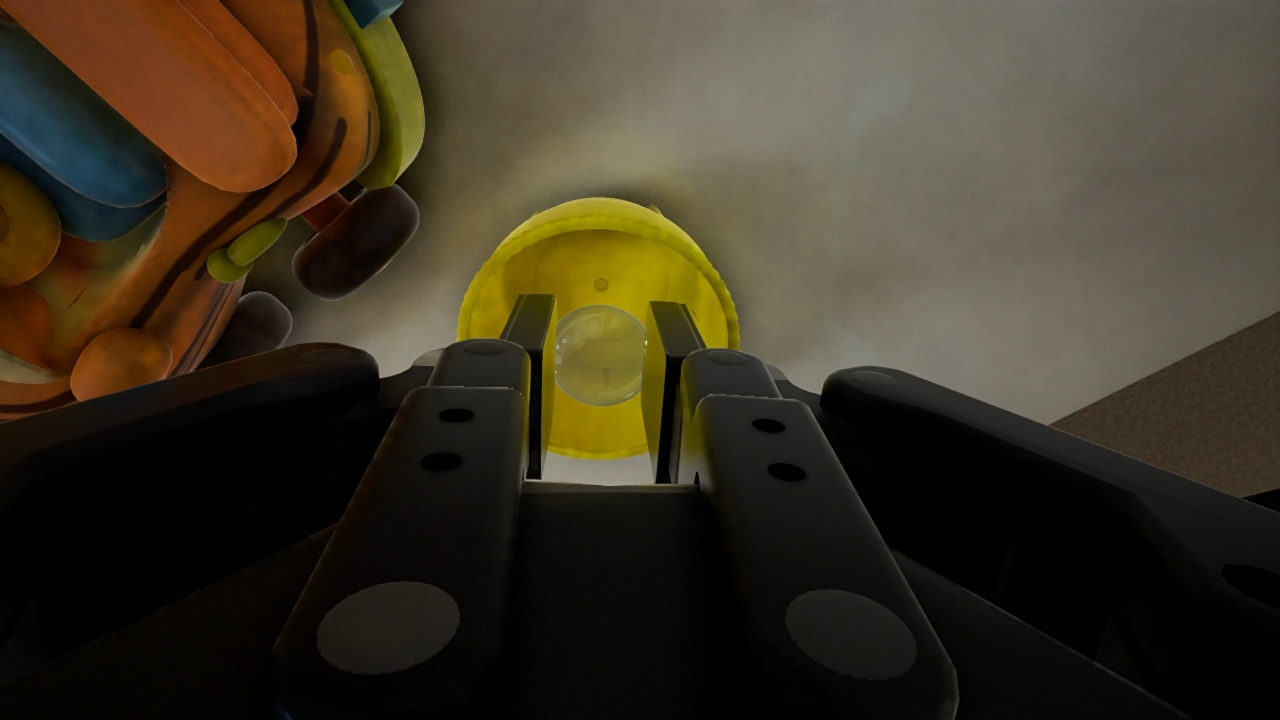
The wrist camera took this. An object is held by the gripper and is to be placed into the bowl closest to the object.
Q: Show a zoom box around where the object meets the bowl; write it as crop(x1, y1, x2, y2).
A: crop(310, 150, 830, 670)
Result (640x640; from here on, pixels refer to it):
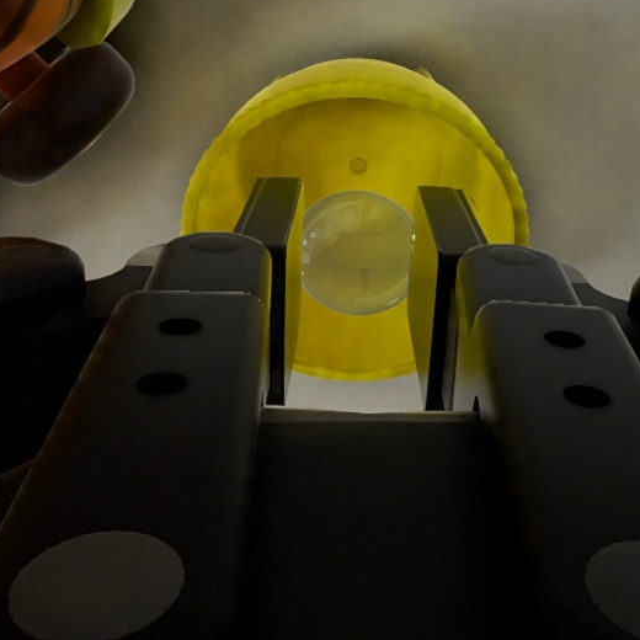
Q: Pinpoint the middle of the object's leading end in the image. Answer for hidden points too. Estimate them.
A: (358, 248)
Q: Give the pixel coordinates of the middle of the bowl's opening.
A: (356, 249)
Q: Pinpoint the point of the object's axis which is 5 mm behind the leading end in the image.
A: (358, 260)
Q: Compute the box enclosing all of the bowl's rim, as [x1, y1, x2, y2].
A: [195, 98, 514, 373]
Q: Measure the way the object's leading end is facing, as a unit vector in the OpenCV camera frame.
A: [-0.05, -0.42, 0.91]
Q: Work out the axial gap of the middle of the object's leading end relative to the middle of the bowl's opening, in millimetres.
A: 4.4 mm
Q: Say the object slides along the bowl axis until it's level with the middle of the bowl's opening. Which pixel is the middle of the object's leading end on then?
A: (358, 234)
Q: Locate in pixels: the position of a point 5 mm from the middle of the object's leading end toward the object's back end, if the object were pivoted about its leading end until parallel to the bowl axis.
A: (357, 264)
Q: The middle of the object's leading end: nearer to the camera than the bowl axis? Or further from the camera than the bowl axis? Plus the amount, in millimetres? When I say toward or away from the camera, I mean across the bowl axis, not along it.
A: Nearer, 2.9 mm
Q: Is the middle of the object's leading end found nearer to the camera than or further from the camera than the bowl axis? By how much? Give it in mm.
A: Nearer, 2.9 mm
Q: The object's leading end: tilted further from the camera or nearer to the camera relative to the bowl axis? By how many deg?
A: Further, 7°
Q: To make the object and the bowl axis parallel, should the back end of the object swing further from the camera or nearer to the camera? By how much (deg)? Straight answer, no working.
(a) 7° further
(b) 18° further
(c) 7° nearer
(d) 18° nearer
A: a
